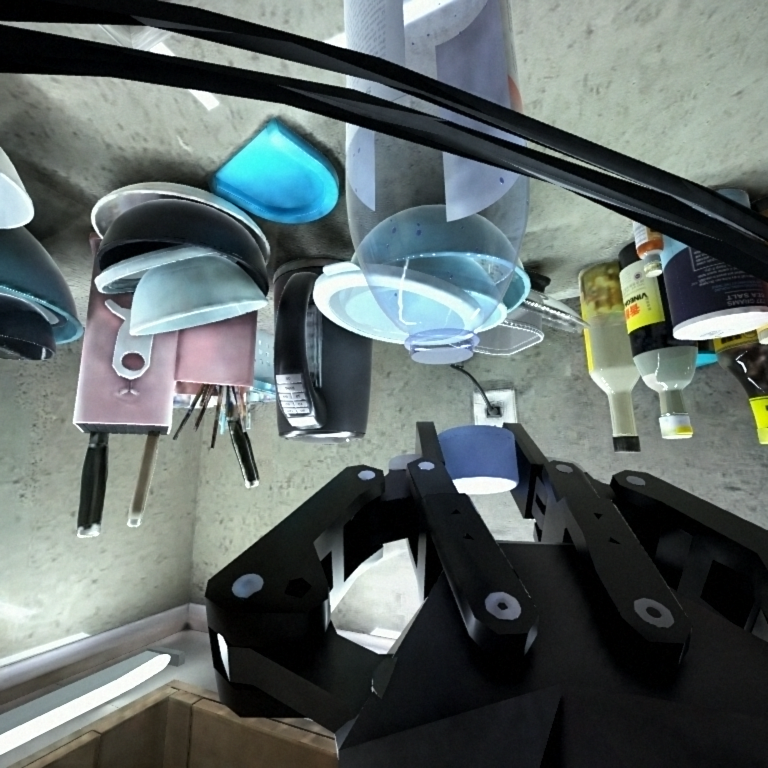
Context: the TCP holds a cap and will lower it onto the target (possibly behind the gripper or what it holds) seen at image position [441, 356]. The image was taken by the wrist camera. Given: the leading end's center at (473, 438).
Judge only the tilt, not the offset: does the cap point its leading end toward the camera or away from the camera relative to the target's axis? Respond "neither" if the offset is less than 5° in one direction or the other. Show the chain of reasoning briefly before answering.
If it were straight, the cap would be seen about 86° from end-on
It's seen about 71° from end-on
Its back end leans 86 - 71 = 15° toward the camera, so its leading end points away from the camera
Answer: away
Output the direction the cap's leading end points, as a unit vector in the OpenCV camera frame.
[0.02, -0.89, 0.45]
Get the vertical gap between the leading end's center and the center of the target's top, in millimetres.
33.5
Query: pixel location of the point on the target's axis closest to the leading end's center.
(445, 438)
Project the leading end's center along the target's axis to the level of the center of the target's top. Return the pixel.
(468, 355)
